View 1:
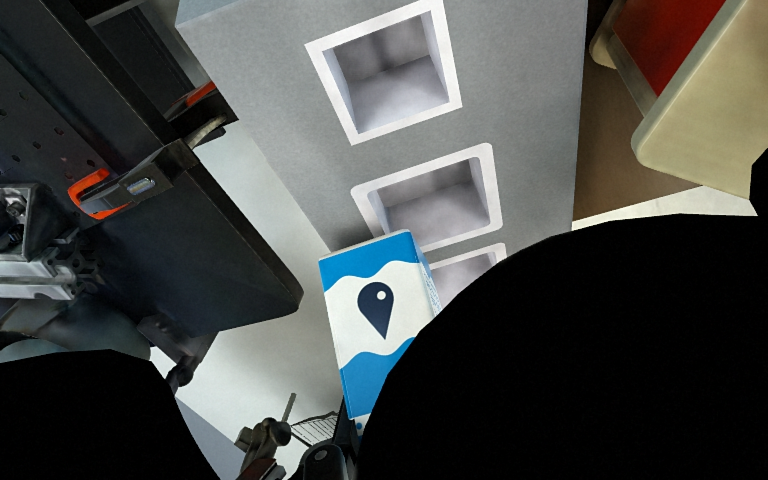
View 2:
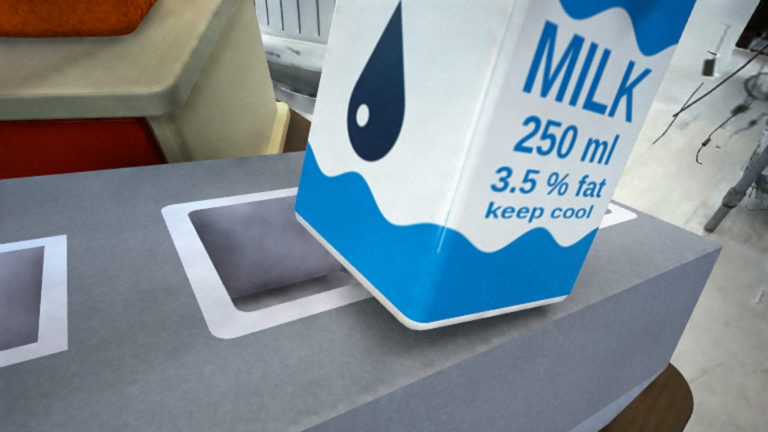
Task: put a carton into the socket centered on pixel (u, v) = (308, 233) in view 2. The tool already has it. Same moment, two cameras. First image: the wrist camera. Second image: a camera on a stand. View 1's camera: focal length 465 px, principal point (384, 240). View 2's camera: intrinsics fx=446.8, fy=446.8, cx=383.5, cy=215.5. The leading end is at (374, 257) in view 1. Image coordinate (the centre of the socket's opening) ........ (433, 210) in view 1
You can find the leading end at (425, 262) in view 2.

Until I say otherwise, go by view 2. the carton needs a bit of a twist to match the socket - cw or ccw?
cw

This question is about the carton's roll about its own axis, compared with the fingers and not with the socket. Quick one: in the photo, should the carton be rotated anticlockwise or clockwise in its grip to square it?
It should be rotated clockwise in its grip.

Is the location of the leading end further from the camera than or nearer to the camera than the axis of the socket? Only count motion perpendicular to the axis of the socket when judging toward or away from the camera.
Nearer

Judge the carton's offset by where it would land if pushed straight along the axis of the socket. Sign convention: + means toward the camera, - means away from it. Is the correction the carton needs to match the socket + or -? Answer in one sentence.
The correction is -.

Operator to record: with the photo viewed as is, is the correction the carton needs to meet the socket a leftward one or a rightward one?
Leftward

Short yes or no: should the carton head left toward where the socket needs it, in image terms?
Yes

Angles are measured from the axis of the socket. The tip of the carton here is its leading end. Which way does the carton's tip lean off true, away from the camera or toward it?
Toward

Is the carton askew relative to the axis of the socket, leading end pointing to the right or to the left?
Left

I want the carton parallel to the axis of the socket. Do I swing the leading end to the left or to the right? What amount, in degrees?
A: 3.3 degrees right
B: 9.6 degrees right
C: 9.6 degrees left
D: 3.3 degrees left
B
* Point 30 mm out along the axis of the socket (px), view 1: (451, 269)
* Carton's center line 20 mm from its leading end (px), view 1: (385, 300)
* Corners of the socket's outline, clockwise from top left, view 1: (365, 192), (479, 154), (491, 224), (395, 254)
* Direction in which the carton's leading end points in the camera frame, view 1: [-0.23, -0.87, 0.44]
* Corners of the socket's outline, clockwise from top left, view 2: (185, 211), (348, 187), (444, 258), (239, 315)
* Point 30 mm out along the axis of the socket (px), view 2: (310, 103)
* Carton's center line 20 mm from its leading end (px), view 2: (456, 161)
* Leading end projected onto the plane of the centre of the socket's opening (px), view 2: (421, 289)
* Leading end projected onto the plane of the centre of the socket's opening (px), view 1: (372, 245)
